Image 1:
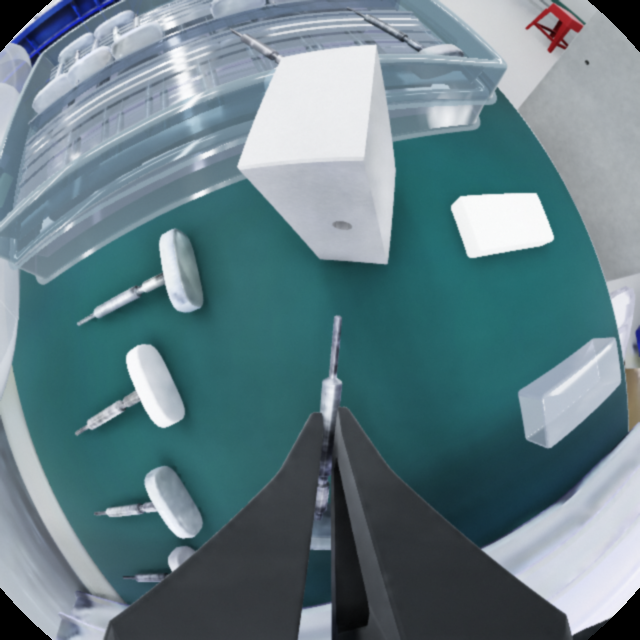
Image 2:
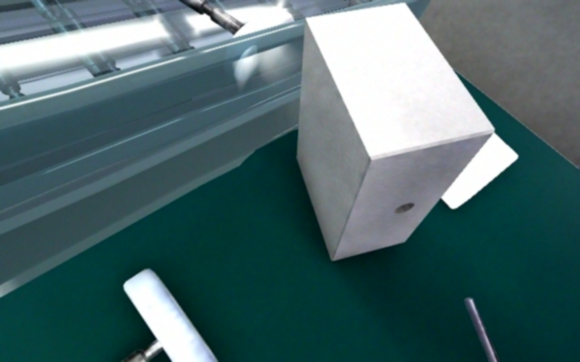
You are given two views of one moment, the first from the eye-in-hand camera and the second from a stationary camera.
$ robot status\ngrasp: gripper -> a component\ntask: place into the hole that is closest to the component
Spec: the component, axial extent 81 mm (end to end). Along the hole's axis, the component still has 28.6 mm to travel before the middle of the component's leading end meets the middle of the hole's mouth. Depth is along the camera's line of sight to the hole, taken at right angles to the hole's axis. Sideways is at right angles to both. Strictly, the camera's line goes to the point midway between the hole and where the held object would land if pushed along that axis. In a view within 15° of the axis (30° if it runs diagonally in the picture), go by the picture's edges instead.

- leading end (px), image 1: (338, 315)
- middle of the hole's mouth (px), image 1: (342, 225)
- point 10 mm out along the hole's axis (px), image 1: (337, 255)
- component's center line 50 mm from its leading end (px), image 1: (323, 470)
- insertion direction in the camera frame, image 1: [0.16, -0.98, 0.09]
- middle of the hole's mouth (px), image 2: (404, 208)
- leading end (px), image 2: (467, 297)
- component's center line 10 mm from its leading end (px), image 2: (484, 339)
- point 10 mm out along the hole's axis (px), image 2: (418, 238)
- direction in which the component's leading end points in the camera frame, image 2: [-0.27, -0.91, 0.30]
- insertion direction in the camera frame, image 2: [-0.26, -0.83, 0.49]
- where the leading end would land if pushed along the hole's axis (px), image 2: (418, 201)
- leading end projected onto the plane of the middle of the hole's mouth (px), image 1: (351, 221)
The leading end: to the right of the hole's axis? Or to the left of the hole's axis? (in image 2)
right
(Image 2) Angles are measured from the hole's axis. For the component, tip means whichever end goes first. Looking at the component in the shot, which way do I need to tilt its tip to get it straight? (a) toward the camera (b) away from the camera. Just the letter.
b
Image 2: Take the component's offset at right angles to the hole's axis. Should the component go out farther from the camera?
Yes
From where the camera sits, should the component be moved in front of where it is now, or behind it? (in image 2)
behind
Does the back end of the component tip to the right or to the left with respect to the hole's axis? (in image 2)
left
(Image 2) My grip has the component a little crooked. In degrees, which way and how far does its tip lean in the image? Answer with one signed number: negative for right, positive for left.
-4°
